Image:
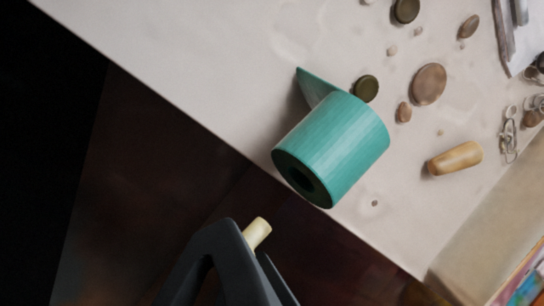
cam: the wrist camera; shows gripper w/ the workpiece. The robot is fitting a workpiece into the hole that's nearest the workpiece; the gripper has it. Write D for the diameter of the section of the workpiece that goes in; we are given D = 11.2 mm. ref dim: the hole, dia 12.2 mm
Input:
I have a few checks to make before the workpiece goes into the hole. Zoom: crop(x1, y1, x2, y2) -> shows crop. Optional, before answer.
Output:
crop(230, 140, 360, 270)
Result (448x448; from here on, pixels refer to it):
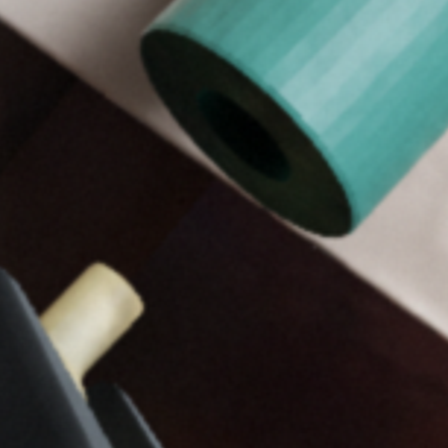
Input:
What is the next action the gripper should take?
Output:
Move the workpiece 1.5 mm left and 4.0 mm towards the camera. Then slide it straight in.
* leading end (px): (121, 284)
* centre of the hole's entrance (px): (243, 135)
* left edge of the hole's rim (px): (197, 91)
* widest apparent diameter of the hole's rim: 126 px
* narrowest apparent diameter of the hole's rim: 39 px
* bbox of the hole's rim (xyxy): [196, 88, 291, 181]
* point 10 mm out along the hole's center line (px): (172, 207)
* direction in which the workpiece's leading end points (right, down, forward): [0.68, -0.66, 0.33]
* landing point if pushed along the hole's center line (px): (246, 155)
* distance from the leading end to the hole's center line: 4.3 mm
